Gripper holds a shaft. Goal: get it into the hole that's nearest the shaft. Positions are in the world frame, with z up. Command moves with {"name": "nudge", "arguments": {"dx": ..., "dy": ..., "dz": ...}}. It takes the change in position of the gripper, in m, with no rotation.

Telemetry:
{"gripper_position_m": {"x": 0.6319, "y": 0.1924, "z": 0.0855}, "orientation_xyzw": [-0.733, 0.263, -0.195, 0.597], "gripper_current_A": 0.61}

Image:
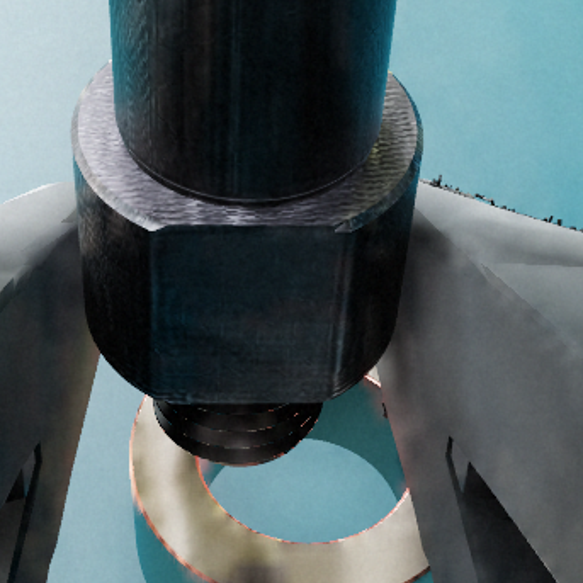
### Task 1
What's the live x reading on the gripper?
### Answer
0.6319

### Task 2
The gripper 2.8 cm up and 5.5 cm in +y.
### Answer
{"name": "nudge", "arguments": {"dx": 0.0000, "dy": 0.0550, "dz": 0.0280}}
